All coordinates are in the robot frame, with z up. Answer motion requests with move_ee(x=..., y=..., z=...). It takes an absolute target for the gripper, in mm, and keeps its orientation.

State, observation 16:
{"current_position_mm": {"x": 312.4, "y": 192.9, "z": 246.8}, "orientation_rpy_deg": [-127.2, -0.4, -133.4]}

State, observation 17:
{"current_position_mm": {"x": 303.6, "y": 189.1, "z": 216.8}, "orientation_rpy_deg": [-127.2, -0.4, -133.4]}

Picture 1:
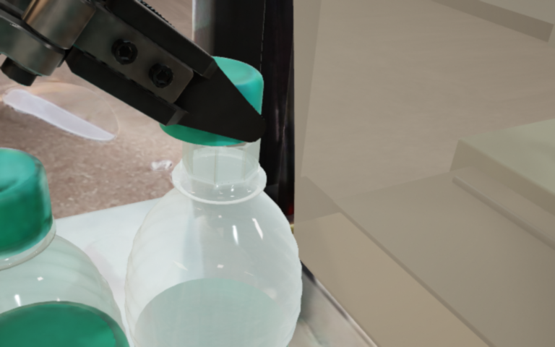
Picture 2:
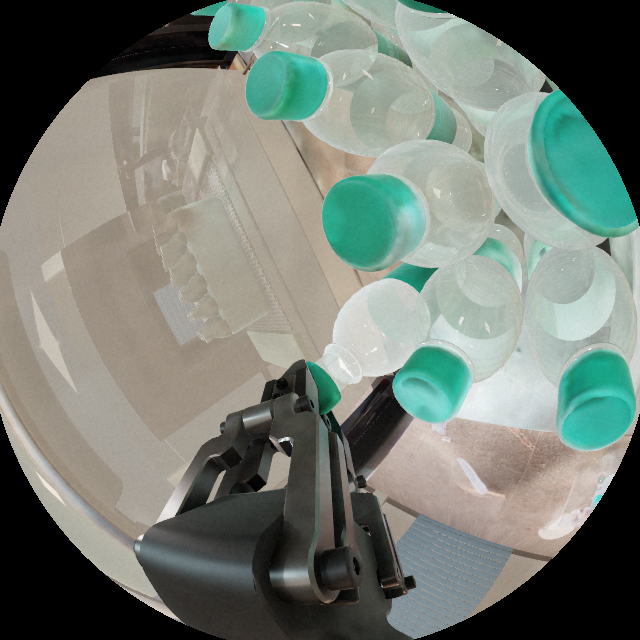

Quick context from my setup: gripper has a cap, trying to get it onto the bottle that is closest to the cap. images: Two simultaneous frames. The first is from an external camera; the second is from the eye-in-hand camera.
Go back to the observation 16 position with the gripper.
move_ee(x=312.4, y=192.9, z=246.8)
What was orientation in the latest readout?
[-127.2, -0.4, -133.4]
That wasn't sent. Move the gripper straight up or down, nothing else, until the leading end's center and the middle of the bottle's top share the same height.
move_ee(x=303.6, y=189.1, z=211.3)
